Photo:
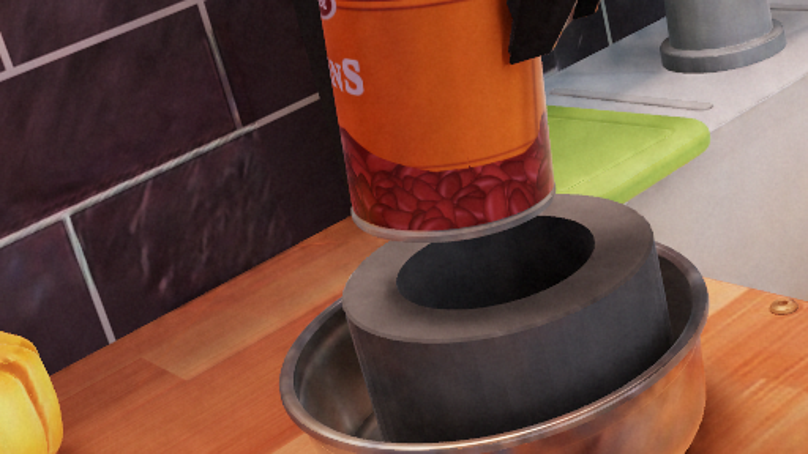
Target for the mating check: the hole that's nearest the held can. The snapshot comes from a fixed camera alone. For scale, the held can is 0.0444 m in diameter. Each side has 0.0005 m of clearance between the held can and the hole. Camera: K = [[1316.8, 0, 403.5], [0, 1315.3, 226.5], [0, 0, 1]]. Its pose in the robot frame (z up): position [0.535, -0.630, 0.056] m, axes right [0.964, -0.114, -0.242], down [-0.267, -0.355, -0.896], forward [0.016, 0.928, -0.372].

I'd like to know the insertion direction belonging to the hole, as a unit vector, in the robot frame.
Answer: [0.00, 0.00, -1.00]
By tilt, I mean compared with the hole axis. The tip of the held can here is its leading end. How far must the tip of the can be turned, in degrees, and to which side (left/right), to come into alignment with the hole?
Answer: 6 degrees, right
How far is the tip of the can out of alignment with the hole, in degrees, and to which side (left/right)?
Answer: 6 degrees, left
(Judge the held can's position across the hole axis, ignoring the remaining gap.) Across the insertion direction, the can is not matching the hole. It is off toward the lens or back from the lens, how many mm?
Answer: Toward the lens, 3.9 mm.
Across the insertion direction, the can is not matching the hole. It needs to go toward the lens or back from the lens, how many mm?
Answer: Back from the lens, 3.9 mm.
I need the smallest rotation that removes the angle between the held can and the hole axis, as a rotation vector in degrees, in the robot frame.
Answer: [0, -6, 0]
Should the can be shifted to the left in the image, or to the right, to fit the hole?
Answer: It should be shifted to the right.
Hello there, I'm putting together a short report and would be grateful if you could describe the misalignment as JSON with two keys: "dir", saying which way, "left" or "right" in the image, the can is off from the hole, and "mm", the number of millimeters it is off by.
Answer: {"dir": "left", "mm": 5.6}
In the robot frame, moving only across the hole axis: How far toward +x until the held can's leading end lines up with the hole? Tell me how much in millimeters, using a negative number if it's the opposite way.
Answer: 5.9
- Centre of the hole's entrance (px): (494, 259)
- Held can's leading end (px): (453, 202)
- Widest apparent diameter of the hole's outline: 203 px
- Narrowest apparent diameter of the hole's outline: 83 px
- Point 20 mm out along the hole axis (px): (474, 178)
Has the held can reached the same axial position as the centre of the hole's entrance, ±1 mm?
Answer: No
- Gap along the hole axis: 17.2 mm
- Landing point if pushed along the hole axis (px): (471, 272)
